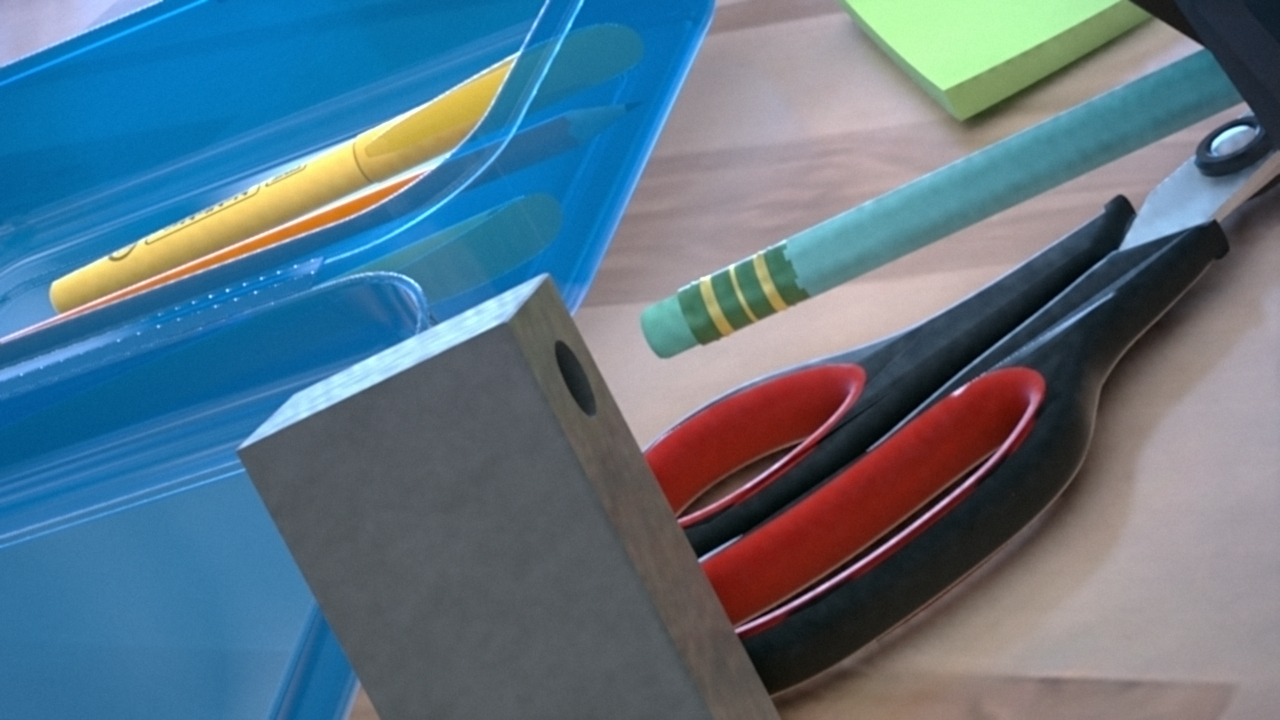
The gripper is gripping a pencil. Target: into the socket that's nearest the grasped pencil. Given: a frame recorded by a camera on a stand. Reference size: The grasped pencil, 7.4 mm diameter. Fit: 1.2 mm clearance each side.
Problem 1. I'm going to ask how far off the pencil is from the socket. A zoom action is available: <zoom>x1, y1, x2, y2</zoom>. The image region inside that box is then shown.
<zoom>410, 160, 880, 630</zoom>
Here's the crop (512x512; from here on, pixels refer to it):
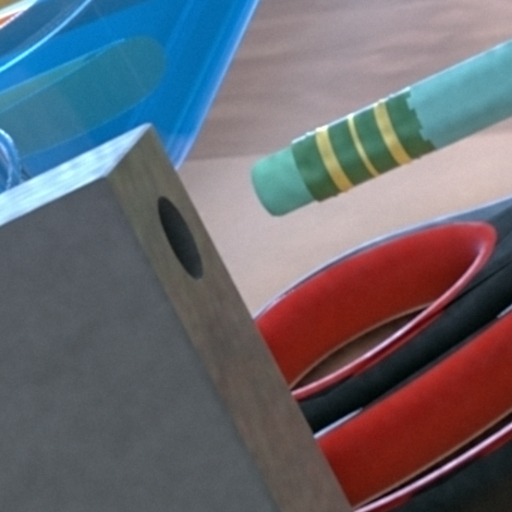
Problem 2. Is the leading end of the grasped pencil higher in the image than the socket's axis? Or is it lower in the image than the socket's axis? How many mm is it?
0.7 mm higher
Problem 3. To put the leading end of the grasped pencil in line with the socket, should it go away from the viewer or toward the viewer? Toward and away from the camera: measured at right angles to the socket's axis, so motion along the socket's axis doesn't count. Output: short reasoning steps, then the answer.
Leading end at (260, 193), socket at (180, 238)
Gap along the axis ≈ 9.5 mm
Pushed straight in, it lands at (183, 229)
Its miss has a component of 6.0 px away from the viewer
Scale that way ≈ 2.49 px/mm
Offset = 6.0 / 2.49 = 2.4 mm
Answer: toward
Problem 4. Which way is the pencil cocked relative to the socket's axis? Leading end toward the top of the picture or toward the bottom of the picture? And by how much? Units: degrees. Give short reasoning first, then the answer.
Leading end at (260, 193)
20 mm back along its center line: (429, 116)
If it were straight, that would be at (427, 113)
The difference has a component of 2.8 px toward the bottom of the picture
At about 9.53 px/mm, that's 2.8 / 9.53 = 0.3 mm
Its tail end leans asin(0.3 / 20) = 1° that way, so its leading end points toward the top of the picture
Answer: 1° up
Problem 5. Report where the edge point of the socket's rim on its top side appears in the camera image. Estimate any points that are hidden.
(160, 196)
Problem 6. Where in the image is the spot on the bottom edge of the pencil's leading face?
(273, 220)
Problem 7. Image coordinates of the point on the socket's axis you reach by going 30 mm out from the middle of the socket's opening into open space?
(431, 119)
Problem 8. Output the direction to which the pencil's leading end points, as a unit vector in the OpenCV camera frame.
[-0.89, 0.40, 0.23]
